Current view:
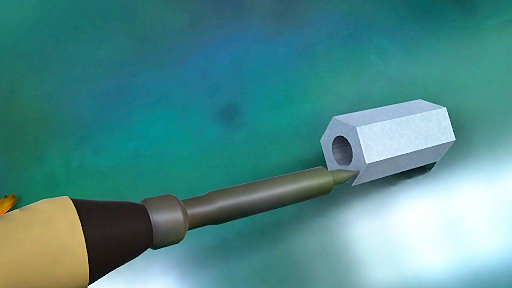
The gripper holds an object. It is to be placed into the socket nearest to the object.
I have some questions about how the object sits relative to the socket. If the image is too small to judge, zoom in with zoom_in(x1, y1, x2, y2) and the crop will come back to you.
zoom_in(270, 80, 430, 240)
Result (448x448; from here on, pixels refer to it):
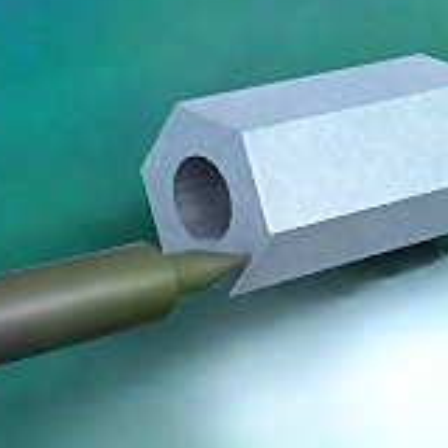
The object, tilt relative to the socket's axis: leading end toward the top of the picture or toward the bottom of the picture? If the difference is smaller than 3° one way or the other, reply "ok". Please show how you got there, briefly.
Leading end at (238, 259)
20 mm back along its center line: (82, 298)
If it were straight, that would be at (77, 304)
The difference has a component of 4.3 px toward the top of the picture
At about 10.65 px/mm, that's 4.3 / 10.65 = 0.4 mm
Its tail end leans asin(0.4 / 20) = 1° that way, so its leading end points toward the bottom of the picture
Answer: ok
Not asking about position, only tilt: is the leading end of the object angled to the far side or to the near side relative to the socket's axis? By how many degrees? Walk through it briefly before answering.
If it were straight, the object would be seen about 51° from end-on
It's seen about 48° from end-on
Its tail end leans 51 - 48 = 3° to the near side, so its leading end points to the far side
Answer: far side, 3°
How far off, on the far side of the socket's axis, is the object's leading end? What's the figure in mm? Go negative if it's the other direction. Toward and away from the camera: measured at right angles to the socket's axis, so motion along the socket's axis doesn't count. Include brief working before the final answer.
Leading end at (238, 259), socket at (201, 199)
Gap along the axis ≈ 1.4 mm
Pushed straight in, it lands at (248, 256)
Its miss has a component of 30.6 px to the near side
Scale that way ≈ 6.14 px/mm
Offset = 30.6 / 6.14 = 5.0 mm
Answer: -5.0
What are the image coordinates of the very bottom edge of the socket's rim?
(213, 243)
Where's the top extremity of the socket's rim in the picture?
(189, 156)
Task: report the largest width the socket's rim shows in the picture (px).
90 px
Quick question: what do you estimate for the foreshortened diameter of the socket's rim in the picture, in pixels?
56 px
